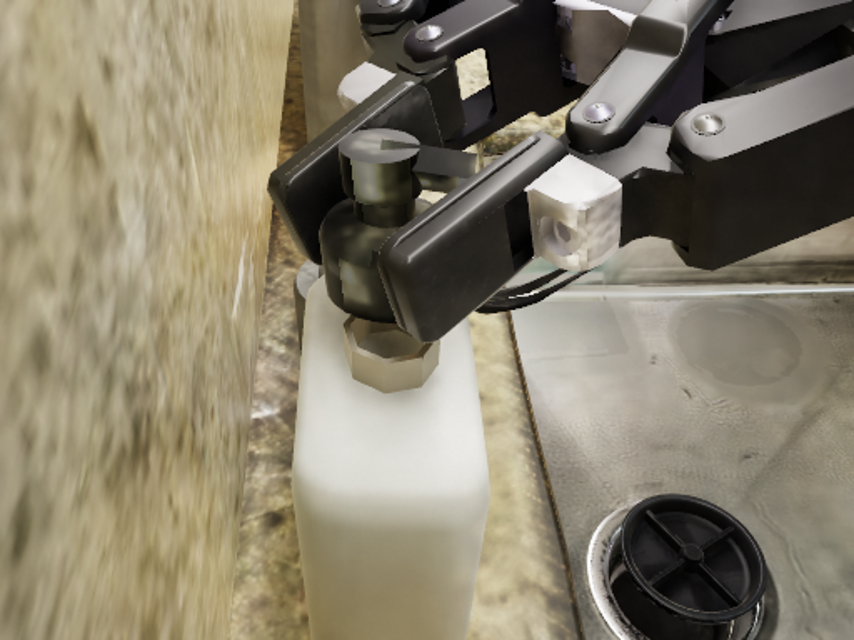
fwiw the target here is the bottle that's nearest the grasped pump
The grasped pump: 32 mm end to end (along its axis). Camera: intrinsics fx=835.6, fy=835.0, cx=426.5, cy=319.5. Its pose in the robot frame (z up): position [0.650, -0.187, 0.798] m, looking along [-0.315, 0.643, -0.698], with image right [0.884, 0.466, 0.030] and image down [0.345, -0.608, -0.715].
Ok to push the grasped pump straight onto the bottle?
No. Swing the grasped pump's rear end 4° right and 6° towards the camera, pivoting on its lower end. Then slide it straight on.
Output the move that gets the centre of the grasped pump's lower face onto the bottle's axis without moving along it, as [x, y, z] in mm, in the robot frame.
[0.3, -0.4, 0.0]
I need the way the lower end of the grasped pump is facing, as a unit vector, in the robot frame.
[0.12, -0.06, -0.99]
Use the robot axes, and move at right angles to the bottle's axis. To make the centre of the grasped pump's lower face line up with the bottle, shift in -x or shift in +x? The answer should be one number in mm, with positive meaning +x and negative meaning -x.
0
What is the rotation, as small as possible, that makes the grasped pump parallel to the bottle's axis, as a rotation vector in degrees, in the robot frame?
[3, 7, 0]
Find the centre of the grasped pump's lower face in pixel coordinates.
[391, 288]
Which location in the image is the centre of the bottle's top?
[391, 328]
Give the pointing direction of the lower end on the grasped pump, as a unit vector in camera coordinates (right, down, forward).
[0.05, 0.78, 0.62]
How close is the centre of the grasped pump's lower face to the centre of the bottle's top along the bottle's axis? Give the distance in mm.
11 mm
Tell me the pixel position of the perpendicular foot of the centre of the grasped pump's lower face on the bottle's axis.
[391, 290]
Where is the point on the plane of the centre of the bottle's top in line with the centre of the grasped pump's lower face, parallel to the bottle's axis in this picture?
[391, 327]
